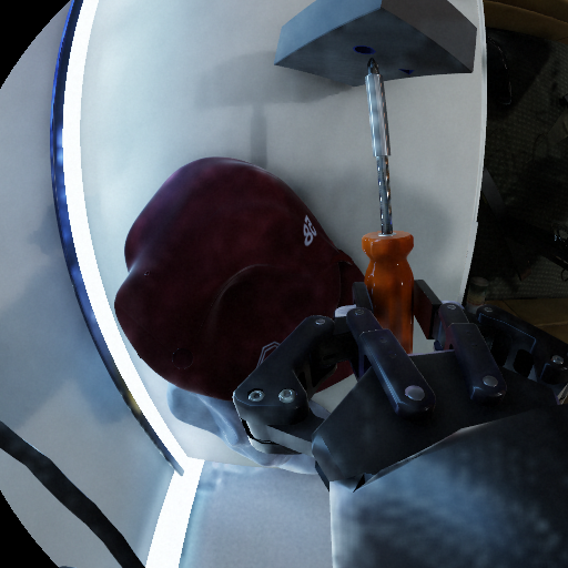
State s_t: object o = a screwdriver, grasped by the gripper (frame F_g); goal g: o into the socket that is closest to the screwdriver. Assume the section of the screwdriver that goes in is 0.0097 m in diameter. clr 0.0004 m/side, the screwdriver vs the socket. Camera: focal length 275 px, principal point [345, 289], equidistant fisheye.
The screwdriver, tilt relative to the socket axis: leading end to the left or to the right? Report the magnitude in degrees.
Left, 14°
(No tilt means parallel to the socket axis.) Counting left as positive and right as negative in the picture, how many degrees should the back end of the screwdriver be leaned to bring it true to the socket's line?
14°
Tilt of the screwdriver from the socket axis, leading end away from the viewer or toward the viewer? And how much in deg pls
Away, 3°
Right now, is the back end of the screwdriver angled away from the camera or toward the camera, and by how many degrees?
Toward the camera, 3 degrees
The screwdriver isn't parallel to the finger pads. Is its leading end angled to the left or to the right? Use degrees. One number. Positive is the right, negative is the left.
-4
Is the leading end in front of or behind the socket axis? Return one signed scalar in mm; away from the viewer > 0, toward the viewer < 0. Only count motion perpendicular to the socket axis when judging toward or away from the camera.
+1.4
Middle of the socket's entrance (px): [364, 50]
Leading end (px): [371, 57]
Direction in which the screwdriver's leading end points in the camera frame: [-0.09, -0.92, -0.37]
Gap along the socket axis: 3.8 mm
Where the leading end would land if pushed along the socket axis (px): [372, 52]
